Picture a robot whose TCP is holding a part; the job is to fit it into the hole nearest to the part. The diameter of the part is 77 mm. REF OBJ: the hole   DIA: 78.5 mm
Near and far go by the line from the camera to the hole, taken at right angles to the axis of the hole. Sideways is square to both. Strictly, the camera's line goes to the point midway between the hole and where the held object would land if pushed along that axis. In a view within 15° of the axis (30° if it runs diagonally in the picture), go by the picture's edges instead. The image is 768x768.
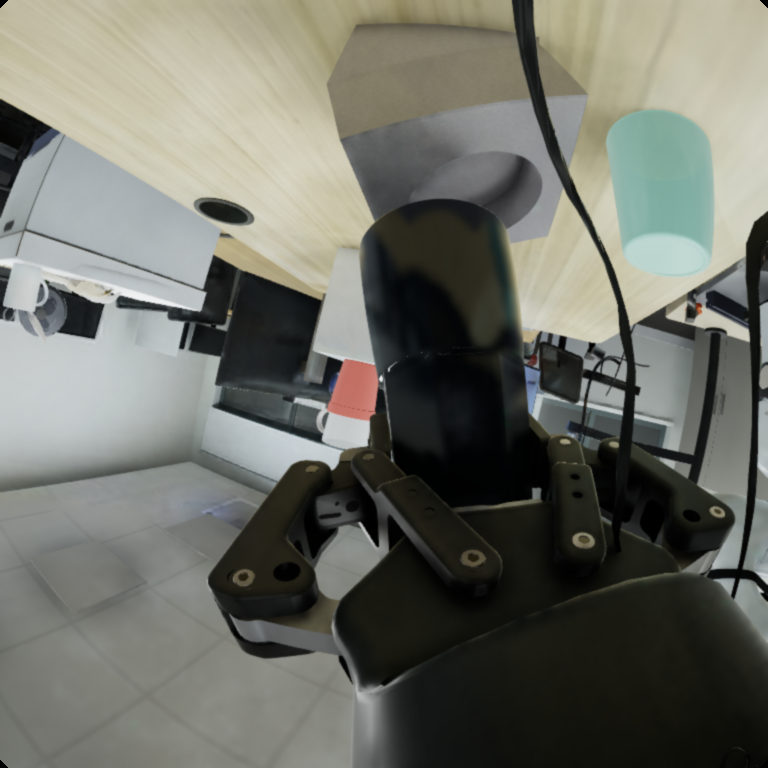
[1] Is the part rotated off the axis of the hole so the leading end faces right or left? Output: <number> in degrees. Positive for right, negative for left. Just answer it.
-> 6

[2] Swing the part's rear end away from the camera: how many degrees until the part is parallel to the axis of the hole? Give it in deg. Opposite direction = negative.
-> 8

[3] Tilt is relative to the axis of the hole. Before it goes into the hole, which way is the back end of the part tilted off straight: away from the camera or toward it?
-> The back end is tilted 8° toward the camera.

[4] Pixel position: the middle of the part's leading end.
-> (434, 251)

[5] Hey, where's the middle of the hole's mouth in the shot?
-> (476, 203)

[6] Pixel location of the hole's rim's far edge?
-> (485, 238)

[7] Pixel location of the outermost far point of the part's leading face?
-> (451, 289)

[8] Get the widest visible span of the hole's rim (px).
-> 142 px

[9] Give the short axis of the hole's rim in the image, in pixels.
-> 84 px

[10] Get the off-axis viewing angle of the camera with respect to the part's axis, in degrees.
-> 52 deg

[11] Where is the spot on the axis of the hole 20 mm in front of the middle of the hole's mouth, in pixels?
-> (488, 232)

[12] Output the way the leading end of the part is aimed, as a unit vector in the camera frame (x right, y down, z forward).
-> [-0.05, -0.95, 0.32]

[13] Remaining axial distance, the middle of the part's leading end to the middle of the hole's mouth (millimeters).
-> 24.3 mm

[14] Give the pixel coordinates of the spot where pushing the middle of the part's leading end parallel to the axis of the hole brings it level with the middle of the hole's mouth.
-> (422, 216)

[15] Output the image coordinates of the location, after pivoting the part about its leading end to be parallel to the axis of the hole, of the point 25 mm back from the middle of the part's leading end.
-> (448, 294)
